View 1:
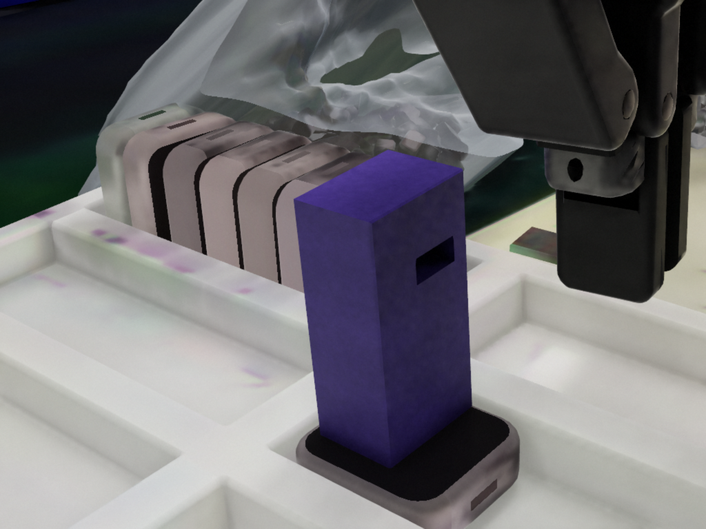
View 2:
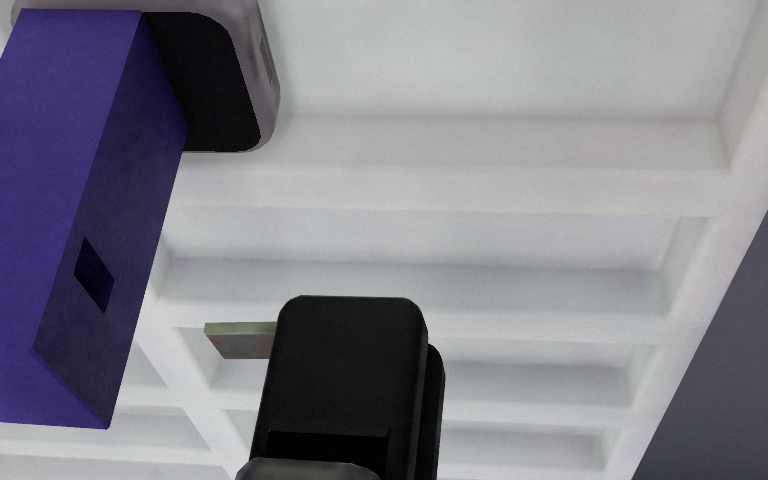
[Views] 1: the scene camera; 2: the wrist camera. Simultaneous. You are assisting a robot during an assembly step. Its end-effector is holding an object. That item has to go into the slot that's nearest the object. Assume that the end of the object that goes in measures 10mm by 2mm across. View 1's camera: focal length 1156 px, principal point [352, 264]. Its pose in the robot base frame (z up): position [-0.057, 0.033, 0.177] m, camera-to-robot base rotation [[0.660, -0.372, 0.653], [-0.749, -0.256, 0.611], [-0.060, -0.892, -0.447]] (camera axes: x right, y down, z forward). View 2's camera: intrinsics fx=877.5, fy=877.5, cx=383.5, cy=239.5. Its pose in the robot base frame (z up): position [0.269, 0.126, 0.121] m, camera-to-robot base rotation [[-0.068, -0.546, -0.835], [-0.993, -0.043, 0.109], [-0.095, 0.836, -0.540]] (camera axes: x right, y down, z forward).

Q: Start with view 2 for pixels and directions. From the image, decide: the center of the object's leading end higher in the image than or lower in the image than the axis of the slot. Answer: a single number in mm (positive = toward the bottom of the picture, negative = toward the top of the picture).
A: 10
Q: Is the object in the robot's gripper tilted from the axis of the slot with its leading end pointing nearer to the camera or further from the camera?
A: Further
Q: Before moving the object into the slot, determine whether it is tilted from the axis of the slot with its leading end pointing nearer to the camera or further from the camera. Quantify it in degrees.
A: Further, 4°
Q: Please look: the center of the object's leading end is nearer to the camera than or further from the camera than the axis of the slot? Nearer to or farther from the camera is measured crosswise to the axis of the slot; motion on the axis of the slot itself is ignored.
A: Nearer
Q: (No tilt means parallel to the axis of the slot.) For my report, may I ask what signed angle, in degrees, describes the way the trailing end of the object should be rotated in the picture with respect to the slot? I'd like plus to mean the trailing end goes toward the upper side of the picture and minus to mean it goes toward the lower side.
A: -4°
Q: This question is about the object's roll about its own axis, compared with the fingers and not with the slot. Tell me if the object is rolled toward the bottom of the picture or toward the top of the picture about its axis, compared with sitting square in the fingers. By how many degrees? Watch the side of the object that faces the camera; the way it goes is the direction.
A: Down, 1°
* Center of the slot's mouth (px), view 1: [435, 260]
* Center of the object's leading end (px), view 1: [520, 238]
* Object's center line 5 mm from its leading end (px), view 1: [539, 243]
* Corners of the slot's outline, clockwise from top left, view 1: [415, 259], [453, 235], [454, 260], [416, 285]
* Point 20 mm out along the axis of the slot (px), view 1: [502, 281]
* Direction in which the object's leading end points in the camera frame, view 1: [-0.81, -0.25, 0.54]
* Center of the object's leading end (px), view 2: [214, 341]
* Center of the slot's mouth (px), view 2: [95, 276]
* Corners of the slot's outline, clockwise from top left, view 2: [84, 235], [114, 279], [104, 315], [72, 273]
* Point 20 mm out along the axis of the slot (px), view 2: [207, 282]
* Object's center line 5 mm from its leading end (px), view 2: [244, 341]
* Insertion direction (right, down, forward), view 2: [-0.99, -0.04, 0.11]
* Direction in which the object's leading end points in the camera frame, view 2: [-0.99, 0.03, 0.16]
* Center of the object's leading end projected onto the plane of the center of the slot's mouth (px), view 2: [72, 333]
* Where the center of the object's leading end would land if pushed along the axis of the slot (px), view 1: [437, 214]
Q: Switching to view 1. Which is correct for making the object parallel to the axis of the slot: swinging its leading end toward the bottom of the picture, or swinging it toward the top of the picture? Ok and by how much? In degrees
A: Up, 1°
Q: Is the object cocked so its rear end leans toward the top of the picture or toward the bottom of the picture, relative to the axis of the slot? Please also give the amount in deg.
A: Up, 1°
